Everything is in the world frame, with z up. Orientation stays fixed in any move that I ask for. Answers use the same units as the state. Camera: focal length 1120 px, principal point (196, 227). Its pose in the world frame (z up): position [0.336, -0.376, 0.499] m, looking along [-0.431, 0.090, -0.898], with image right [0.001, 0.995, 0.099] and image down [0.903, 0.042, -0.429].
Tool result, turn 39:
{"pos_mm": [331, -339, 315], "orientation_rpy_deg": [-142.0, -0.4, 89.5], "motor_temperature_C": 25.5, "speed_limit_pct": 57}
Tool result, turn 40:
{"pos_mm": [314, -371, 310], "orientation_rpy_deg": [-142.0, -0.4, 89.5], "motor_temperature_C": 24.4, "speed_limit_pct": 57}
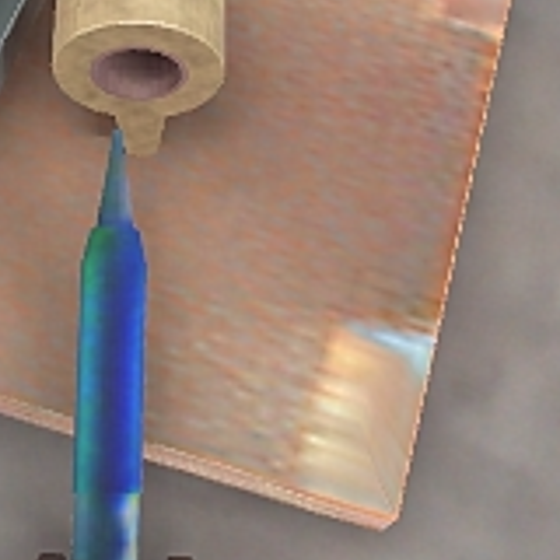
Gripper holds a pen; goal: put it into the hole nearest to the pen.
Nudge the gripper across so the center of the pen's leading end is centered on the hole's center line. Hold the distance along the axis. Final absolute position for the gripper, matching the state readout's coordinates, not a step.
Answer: [314, -368, 313]
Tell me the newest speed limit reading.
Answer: 57%
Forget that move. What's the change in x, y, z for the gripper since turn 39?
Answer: [-17, -32, -5]
